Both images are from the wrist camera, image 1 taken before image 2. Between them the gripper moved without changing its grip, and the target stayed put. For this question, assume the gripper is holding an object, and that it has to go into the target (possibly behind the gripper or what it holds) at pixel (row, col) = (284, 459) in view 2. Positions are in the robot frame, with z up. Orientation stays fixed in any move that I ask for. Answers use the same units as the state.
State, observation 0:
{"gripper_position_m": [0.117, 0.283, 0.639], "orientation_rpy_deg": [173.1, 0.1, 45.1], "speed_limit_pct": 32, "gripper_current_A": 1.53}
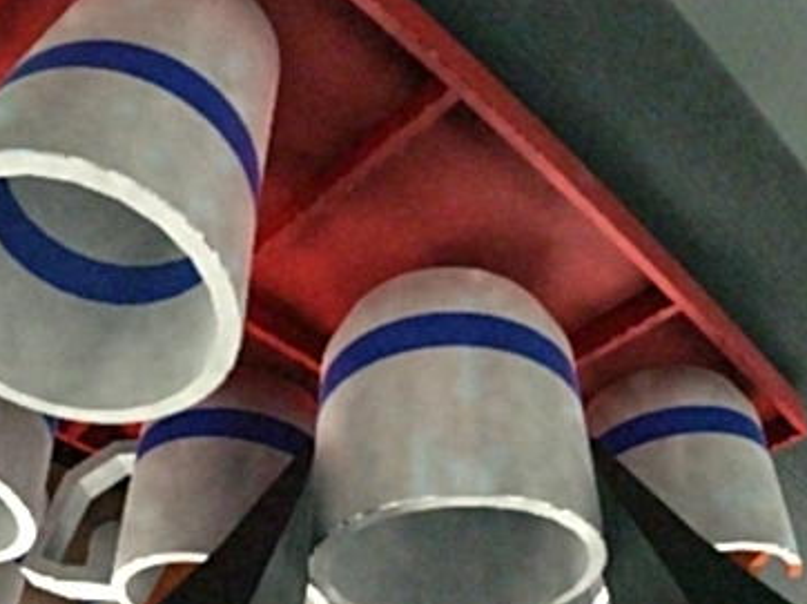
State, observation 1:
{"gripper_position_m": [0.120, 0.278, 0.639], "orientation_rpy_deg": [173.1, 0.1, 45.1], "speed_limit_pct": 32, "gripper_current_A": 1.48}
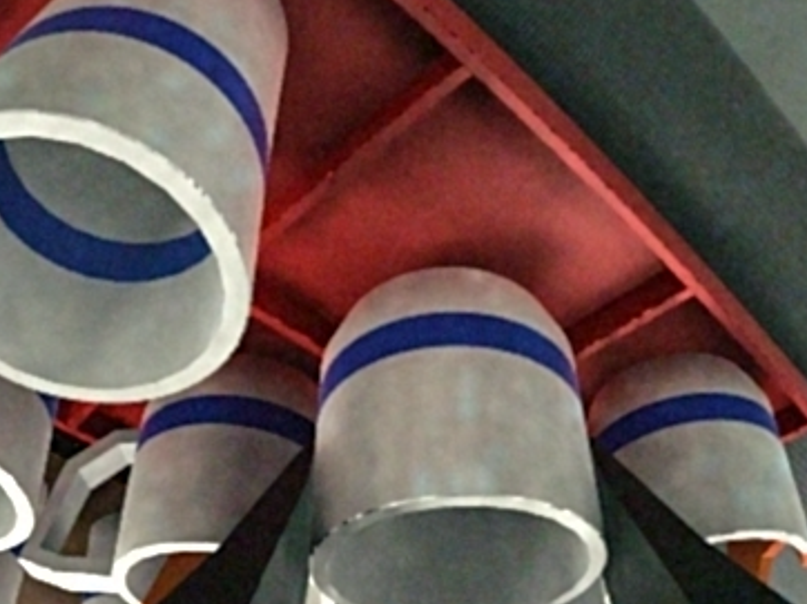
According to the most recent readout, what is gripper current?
1.48 A
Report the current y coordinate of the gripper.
0.278
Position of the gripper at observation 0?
[0.117, 0.283, 0.639]
